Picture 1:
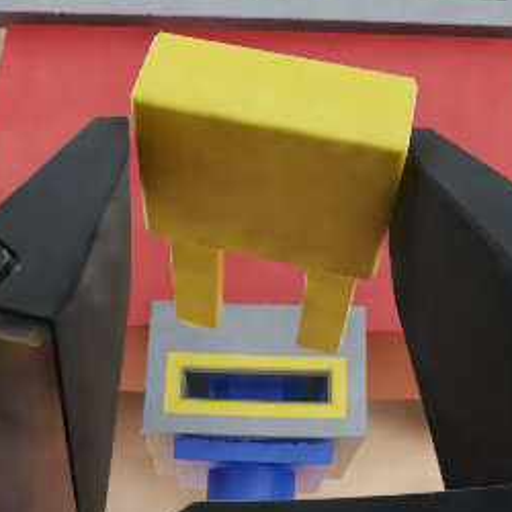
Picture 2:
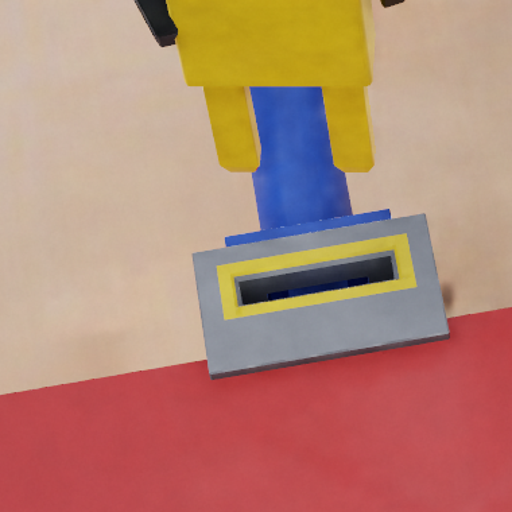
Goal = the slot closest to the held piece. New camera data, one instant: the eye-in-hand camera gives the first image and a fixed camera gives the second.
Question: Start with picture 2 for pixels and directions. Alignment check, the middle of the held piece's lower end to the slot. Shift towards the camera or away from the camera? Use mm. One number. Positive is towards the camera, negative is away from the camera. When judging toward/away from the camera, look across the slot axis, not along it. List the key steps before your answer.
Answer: Picture 2: leading end at [299, 168], slot at [316, 276]
Picture 1: leading end at [258, 336], slot at [256, 385]
Let g be the gap along the axis, d the offset away from picture 2's camera, and s the offset to the right in picture 2
s ≈ 0.3 mm
In picture 2 it looks 18.3 mm out along the axis: 0.6 g + 0.8 d = 18.3
In picture 1 it looks 7.9 mm out along the axis: 0.27 g - 0.96 d - 0.04 s = 7.9
Solving: g = 30.2 mm, d = 0.2 mm
Final answer: 0.2

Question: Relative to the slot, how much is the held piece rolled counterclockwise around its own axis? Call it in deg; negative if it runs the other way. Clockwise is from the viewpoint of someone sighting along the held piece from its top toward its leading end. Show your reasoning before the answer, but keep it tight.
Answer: Across its leading end, its midline runs from [227, 168] to [372, 168]
Matched to the slot, that would run from [227, 181] to [371, 156]
So it's rolled about 12° clockwise
Final answer: -12

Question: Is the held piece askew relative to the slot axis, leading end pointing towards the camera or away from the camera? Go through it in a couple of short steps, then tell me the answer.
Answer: Leading end at [299, 168]
30 mm back along its center line: [282, 71]
If it were straight, that would be at [280, 52]
The difference has a component of 17.6 px towards the camera
At about 4.73 px/mm, that's 17.6 / 4.73 = 3.7 mm
Its top leans asin(3.7 / 30) = 7° that way, so its leading end points away from the camera
Final answer: away

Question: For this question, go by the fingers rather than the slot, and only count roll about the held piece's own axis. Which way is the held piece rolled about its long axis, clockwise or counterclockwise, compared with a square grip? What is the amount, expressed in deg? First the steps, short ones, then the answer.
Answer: Across its leading end, its midline runs from [227, 168] to [372, 168]
Square in the fingers, that would run from [228, 185] to [370, 152]
So it's rolled about 15° clockwise
Final answer: 15° clockwise
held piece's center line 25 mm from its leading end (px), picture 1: [264, 257]
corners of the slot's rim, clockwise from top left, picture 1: [182, 366], [331, 370], [331, 404], [179, 399]
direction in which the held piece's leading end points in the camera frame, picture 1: [0.01, 0.67, 0.74]
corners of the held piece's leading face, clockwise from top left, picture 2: [227, 162], [372, 162], [372, 175], [226, 175]
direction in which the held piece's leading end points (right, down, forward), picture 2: [0.07, 0.49, 0.87]
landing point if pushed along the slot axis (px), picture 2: [317, 274]
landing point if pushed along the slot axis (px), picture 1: [254, 386]
